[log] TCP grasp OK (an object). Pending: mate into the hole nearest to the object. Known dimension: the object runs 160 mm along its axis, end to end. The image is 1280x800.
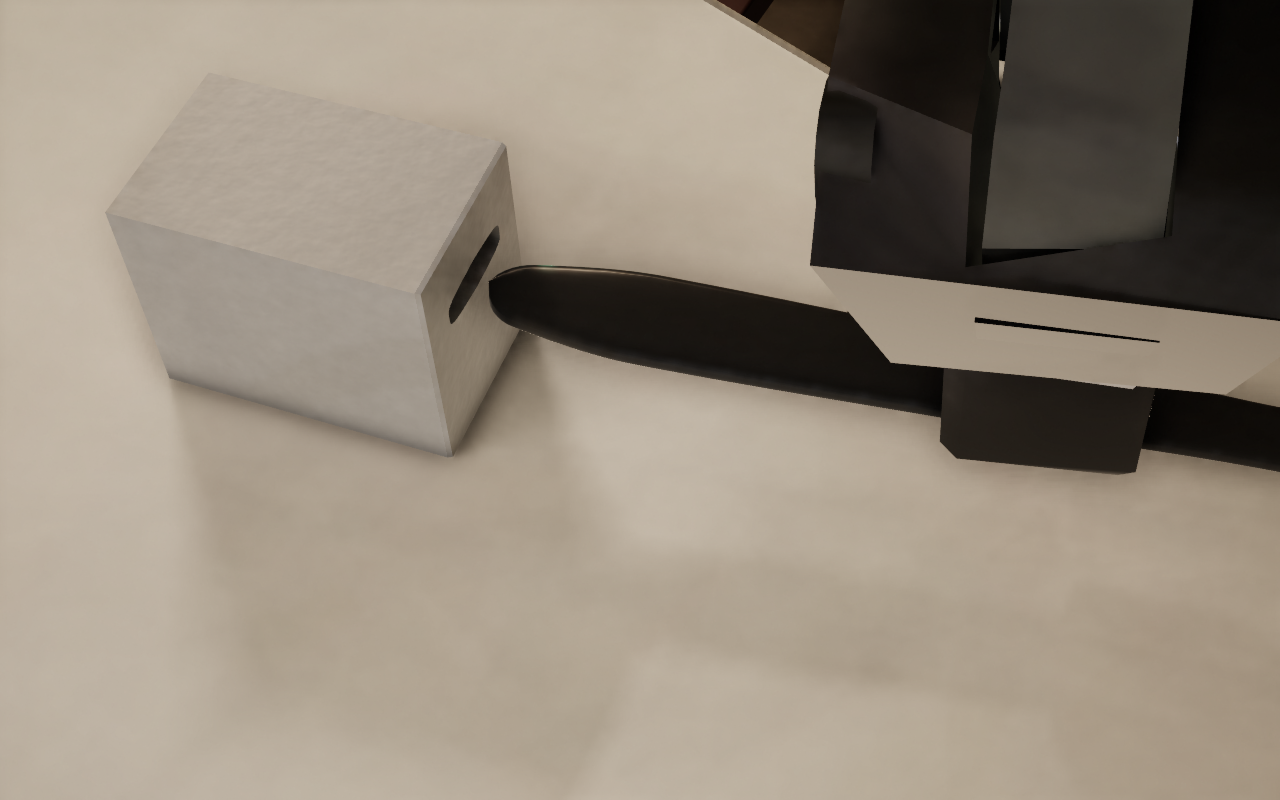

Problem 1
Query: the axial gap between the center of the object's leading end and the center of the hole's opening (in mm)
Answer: 1.7 mm
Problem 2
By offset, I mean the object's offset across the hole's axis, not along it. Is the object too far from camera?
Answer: Yes
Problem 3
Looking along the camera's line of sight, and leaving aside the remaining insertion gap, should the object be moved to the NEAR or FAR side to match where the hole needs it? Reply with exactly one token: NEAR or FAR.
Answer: NEAR
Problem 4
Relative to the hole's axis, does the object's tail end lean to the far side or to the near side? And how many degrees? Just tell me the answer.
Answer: far side, 4°
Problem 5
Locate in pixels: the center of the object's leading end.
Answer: (489, 289)
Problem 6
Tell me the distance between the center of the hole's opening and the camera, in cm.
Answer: 21.0 cm
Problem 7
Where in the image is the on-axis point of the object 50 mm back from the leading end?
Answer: (917, 367)
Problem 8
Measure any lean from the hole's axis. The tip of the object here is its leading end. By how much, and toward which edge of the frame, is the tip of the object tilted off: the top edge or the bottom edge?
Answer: 4° toward the bottom edge
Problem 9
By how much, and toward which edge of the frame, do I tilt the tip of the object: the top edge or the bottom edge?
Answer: 4° toward the top edge
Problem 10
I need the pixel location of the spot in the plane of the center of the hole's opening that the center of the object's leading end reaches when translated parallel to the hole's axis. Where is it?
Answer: (476, 286)
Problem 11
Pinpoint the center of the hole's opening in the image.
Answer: (474, 274)
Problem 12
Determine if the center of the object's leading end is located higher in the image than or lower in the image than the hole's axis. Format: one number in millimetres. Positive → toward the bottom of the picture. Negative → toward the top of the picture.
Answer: +1.3
